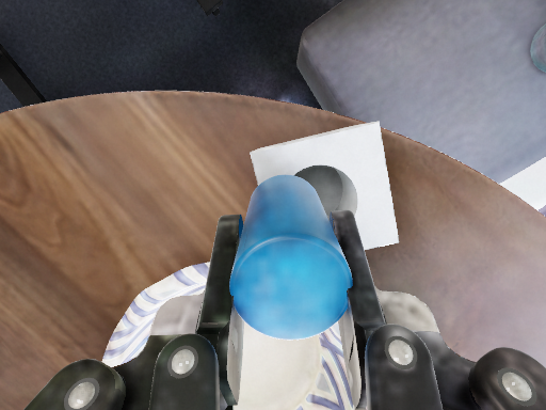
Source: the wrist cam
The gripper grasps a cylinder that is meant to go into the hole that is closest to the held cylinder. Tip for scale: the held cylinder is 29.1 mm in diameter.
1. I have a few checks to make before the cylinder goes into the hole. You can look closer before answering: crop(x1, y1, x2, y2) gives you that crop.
crop(120, 120, 370, 370)
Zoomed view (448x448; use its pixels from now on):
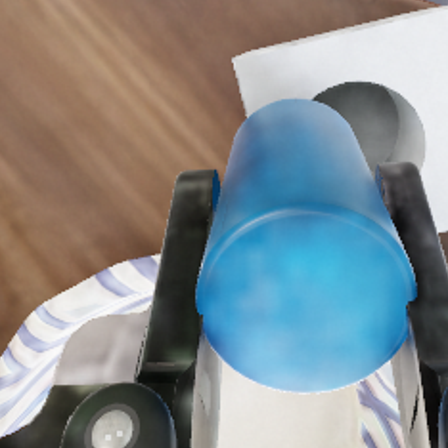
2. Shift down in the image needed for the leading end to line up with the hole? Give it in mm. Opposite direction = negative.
-1
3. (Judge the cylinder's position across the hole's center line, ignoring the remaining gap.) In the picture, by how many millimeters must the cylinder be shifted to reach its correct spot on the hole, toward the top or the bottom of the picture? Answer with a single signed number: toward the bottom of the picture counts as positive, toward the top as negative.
-1 mm
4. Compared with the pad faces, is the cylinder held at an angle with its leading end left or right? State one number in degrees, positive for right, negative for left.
-1
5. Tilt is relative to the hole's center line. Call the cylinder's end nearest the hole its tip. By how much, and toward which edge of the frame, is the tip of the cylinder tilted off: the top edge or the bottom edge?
7° toward the top edge
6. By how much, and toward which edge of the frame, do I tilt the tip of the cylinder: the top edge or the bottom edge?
7° toward the bottom edge
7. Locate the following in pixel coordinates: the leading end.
(294, 158)
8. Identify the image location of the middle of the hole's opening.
(357, 148)
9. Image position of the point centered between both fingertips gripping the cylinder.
(299, 205)
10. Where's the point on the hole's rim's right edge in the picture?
(426, 148)
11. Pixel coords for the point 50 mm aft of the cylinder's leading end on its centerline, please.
(303, 268)
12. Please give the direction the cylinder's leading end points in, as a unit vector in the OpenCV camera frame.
[0.01, -0.31, 0.95]
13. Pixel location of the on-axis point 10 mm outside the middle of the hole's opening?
(362, 157)
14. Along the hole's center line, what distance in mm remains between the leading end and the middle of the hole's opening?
Unclear from nearly end-on: probably 1 to 16 mm. A look from the side would settle it.
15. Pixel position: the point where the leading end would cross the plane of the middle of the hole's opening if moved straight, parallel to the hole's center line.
(294, 153)
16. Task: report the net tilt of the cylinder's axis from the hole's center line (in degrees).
7 deg
